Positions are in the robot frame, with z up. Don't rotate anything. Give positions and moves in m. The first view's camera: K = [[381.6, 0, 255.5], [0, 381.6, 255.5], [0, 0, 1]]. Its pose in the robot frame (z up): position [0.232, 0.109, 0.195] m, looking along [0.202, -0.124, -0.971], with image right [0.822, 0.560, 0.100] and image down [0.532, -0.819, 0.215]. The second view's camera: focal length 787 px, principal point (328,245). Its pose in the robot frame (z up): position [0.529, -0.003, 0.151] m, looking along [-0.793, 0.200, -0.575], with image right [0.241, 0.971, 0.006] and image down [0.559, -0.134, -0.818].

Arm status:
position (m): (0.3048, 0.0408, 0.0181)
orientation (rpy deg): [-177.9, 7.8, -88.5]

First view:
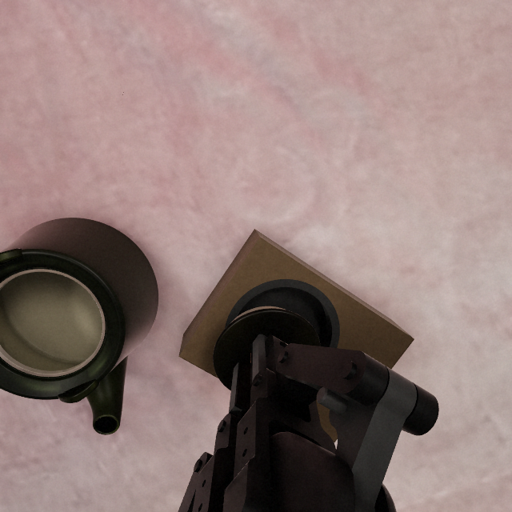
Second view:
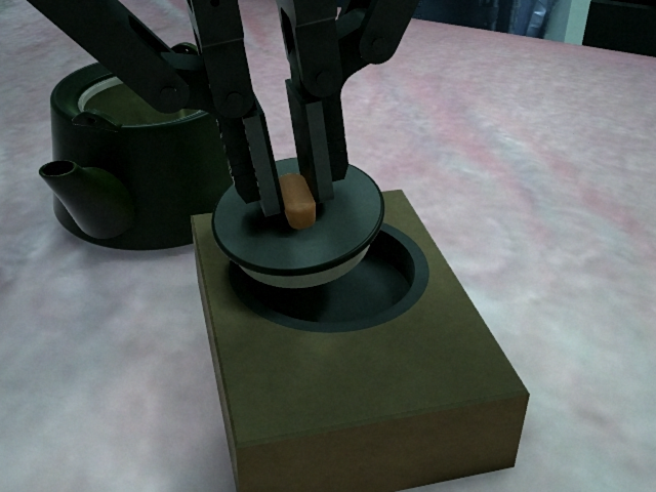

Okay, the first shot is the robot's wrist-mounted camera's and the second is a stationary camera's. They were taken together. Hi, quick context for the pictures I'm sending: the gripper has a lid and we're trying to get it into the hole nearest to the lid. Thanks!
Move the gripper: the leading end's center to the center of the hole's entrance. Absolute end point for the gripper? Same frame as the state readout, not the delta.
(0.3141, 0.0482, 0.0113)

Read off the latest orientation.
[-177.9, 7.8, -88.5]
